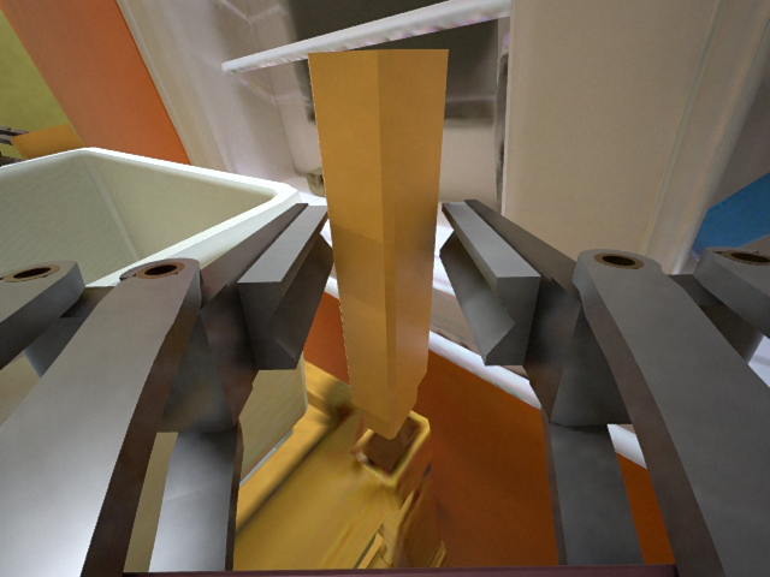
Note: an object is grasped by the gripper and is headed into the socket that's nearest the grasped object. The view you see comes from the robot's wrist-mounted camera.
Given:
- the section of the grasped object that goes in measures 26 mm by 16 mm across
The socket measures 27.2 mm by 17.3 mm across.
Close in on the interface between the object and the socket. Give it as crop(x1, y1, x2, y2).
crop(200, 180, 530, 510)
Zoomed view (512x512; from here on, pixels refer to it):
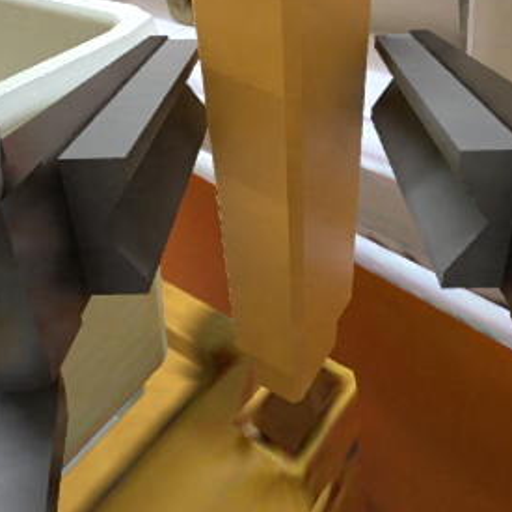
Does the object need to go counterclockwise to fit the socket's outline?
No
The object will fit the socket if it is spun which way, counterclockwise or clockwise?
clockwise
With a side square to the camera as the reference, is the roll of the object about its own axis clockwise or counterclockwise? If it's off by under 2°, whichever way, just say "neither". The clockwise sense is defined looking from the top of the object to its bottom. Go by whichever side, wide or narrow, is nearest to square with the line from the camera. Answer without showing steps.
Clockwise
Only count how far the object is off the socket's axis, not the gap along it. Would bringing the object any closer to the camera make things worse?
No
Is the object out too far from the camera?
Yes
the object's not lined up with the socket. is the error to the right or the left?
to the right
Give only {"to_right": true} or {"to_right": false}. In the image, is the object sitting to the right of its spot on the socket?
{"to_right": true}
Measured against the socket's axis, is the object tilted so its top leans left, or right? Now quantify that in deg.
7° right
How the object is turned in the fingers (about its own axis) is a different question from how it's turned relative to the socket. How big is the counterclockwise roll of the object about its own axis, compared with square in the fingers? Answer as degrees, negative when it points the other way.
-31
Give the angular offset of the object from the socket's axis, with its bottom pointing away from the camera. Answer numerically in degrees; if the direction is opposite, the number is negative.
2
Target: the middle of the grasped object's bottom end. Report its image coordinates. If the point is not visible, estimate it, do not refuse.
(296, 359)
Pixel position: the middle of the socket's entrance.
(294, 399)
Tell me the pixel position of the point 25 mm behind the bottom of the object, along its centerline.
(295, 304)
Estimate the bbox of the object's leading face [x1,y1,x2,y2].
[251, 319, 338, 405]
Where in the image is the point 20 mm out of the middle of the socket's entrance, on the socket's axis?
(284, 360)
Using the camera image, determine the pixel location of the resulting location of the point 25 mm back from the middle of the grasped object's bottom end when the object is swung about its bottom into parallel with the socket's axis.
(284, 304)
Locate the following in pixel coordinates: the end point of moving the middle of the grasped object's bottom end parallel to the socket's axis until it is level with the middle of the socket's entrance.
(301, 382)
